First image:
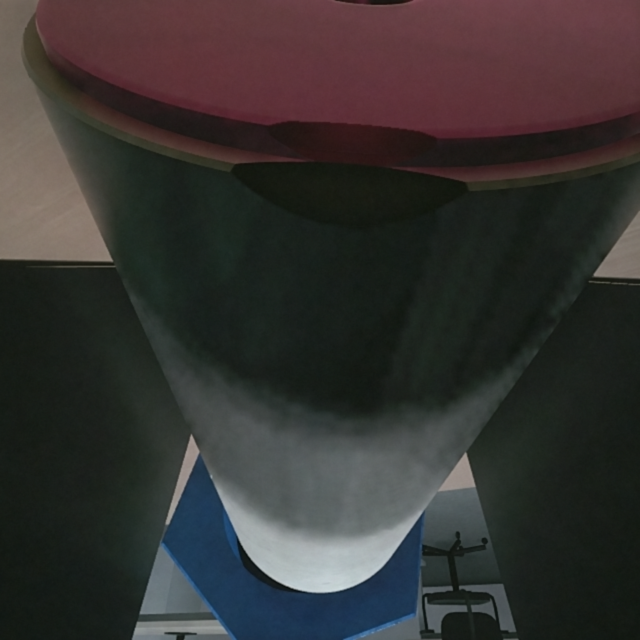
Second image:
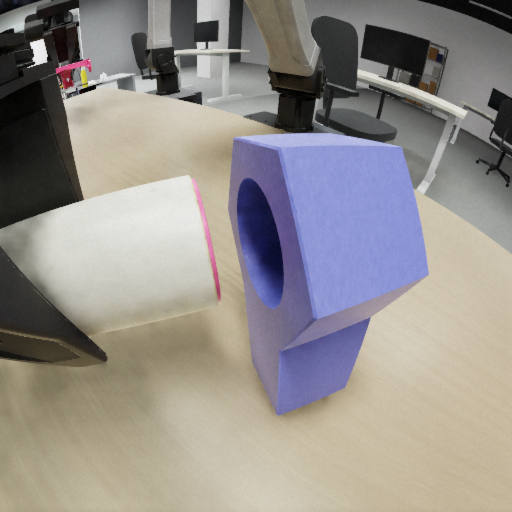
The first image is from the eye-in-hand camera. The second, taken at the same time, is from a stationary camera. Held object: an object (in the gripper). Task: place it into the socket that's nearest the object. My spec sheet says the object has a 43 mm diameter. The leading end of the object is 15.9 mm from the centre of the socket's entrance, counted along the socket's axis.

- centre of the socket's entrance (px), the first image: (303, 500)
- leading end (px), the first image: (319, 491)
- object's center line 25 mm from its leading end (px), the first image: (323, 449)
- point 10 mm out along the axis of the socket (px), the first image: (302, 489)
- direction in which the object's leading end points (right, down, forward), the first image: [-0.03, 0.64, 0.77]
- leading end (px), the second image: (205, 240)
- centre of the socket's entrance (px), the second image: (255, 244)
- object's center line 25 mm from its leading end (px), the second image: (130, 257)
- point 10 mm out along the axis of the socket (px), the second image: (226, 250)
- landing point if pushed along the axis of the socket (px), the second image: (252, 230)
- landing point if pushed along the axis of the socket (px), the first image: (318, 508)
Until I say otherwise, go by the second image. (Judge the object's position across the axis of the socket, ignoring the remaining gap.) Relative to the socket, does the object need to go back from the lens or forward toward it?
Forward toward the lens, 1.5 mm.
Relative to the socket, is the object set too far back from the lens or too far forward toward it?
Too far back from the lens, 1.5 mm.
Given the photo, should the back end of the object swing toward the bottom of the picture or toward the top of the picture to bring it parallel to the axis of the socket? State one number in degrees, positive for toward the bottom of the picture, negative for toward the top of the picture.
-0.9
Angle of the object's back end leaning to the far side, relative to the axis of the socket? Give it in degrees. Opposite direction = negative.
1.3
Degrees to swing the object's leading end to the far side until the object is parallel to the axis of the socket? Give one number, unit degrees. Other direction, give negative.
1.3
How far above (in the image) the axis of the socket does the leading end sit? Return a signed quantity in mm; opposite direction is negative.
4.6
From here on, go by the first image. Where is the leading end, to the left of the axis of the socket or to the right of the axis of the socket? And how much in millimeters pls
4.3 mm right
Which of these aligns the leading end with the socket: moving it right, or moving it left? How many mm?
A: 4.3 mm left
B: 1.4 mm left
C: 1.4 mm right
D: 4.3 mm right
A
